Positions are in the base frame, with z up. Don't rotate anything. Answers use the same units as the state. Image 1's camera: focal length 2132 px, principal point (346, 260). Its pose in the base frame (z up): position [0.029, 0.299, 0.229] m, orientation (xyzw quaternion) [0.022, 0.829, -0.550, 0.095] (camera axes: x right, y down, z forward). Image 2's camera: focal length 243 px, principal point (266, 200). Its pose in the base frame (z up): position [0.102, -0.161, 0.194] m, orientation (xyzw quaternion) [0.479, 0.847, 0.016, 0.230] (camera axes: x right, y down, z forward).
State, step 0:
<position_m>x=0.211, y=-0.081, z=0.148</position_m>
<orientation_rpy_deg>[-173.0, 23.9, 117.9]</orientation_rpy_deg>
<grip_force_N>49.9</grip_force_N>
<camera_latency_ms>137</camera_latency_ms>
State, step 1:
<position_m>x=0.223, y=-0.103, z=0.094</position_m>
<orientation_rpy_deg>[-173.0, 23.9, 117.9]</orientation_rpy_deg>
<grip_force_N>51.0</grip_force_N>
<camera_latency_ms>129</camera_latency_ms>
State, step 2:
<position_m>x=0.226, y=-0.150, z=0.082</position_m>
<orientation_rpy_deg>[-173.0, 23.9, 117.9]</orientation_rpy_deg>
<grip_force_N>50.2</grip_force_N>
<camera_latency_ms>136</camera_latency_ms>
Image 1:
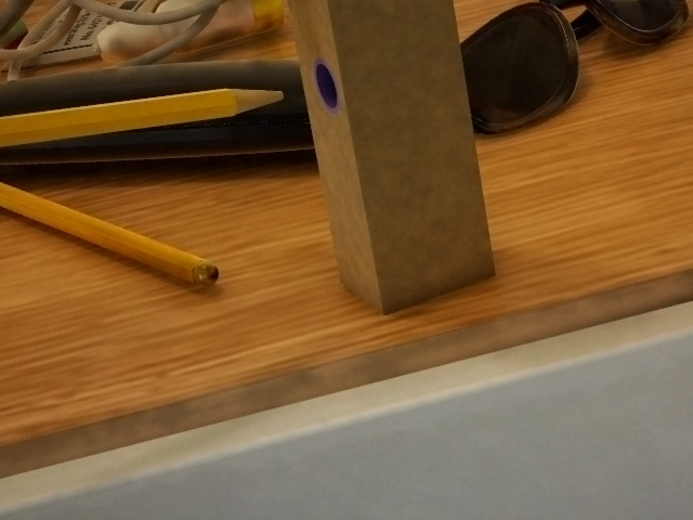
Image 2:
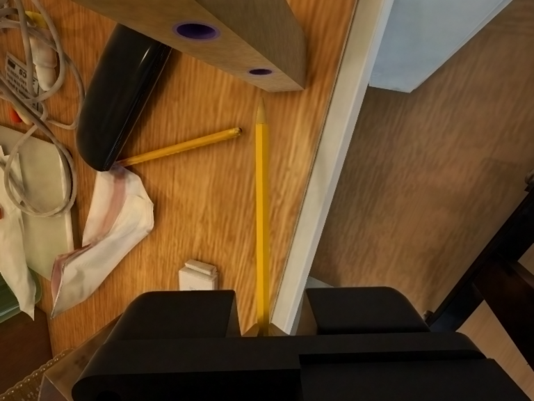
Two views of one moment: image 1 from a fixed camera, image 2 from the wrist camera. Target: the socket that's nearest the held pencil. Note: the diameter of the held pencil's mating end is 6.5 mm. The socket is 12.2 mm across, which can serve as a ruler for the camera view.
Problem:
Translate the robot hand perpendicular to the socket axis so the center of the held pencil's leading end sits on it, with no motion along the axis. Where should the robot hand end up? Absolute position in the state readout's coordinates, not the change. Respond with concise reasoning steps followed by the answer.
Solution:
Now at x=0.226, y=-0.150, z=0.082
Move by x=0.000, y=-0.001, z=-0.002
x: 0.226 + 0.000 = 0.226
y: -0.150 - 0.001 = -0.151
z: 0.082 - 0.002 = 0.080
=> x=0.226, y=-0.151, z=0.080
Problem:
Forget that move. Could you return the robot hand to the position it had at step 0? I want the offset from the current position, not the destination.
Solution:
x=-0.015, y=0.069, z=0.066
